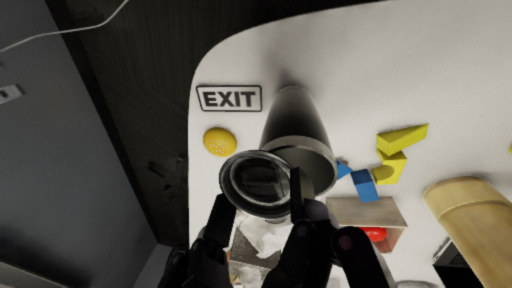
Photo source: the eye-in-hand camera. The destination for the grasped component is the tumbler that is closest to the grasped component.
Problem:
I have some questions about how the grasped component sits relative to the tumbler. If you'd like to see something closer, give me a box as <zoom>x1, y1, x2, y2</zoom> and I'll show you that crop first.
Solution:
<zoom>180, 78, 390, 288</zoom>
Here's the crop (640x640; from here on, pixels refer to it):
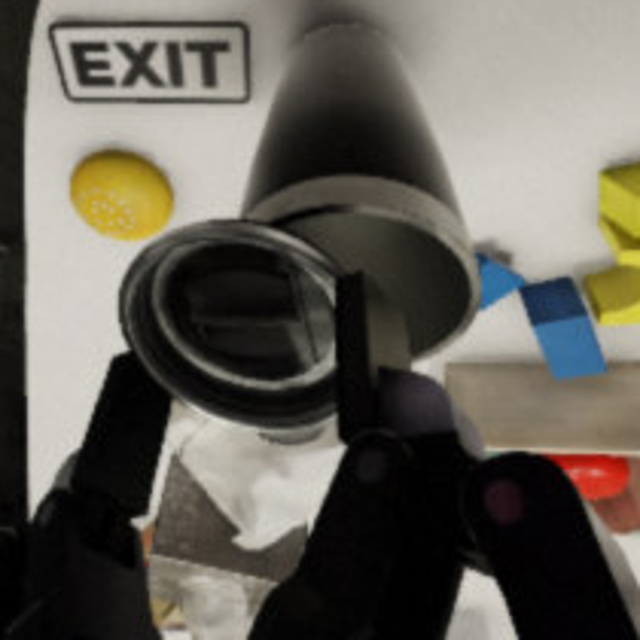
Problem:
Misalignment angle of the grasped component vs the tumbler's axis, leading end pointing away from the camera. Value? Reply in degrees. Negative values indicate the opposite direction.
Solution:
10
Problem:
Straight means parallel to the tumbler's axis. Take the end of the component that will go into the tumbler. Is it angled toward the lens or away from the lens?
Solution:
Away from the lens
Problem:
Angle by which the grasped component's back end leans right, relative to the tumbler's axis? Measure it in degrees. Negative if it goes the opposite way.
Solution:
-6
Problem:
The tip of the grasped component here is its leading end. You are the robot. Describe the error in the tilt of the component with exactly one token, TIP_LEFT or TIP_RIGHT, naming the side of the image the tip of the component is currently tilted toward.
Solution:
TIP_RIGHT
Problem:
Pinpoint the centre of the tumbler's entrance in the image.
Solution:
(347, 300)
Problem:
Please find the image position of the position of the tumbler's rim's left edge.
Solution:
(234, 289)
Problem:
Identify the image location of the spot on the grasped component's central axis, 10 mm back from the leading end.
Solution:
(241, 338)
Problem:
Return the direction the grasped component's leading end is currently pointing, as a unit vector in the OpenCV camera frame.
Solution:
[0.27, -0.47, 0.84]
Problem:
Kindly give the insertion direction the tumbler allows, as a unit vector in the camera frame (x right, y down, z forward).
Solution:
[0.15, -0.63, 0.76]
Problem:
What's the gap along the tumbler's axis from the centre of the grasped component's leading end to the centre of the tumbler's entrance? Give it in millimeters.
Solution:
7.2 mm
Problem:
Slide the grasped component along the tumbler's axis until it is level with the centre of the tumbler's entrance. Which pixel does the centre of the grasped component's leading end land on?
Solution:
(252, 293)
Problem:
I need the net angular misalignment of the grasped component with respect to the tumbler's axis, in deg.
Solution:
12
